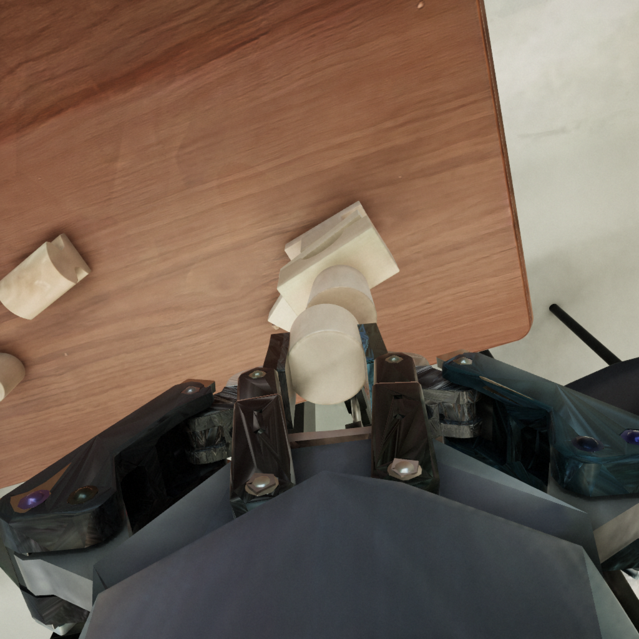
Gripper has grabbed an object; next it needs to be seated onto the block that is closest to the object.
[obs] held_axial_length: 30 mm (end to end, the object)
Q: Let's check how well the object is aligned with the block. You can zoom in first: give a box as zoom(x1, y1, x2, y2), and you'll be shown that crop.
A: zoom(230, 230, 430, 430)
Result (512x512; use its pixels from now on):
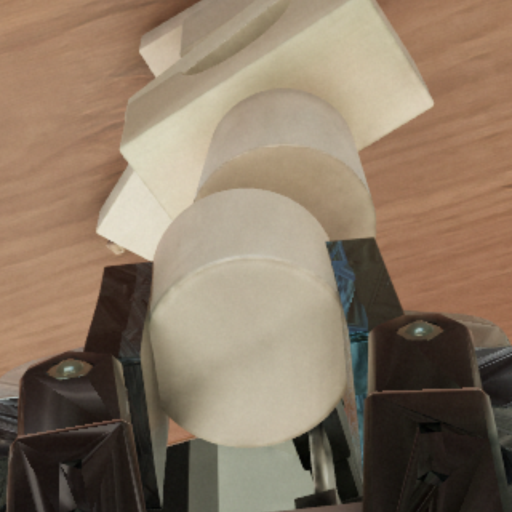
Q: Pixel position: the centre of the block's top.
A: (282, 232)
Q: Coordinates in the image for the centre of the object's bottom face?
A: (243, 274)
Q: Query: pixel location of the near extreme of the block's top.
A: (275, 144)
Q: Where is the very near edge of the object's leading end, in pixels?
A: (235, 186)
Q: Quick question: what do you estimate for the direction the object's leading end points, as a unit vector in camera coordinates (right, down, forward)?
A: [-0.02, -0.33, 0.94]
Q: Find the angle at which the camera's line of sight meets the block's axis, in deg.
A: 26
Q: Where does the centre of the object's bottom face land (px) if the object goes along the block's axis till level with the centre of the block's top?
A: (241, 237)
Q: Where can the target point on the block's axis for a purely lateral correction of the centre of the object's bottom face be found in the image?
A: (287, 269)
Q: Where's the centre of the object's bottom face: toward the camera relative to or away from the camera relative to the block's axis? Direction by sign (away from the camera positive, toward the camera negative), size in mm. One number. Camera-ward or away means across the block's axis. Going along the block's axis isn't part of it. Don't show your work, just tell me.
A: 0.2
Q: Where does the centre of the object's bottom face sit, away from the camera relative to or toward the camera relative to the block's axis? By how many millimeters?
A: 0.2 mm away
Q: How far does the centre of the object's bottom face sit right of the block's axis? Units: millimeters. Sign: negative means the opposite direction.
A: -6.8
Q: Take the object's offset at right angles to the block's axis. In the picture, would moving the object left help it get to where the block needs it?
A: No
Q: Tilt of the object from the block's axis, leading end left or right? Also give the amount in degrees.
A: 1° left
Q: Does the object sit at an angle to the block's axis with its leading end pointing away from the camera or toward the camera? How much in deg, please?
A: 6° away
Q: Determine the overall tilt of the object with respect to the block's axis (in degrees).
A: 6
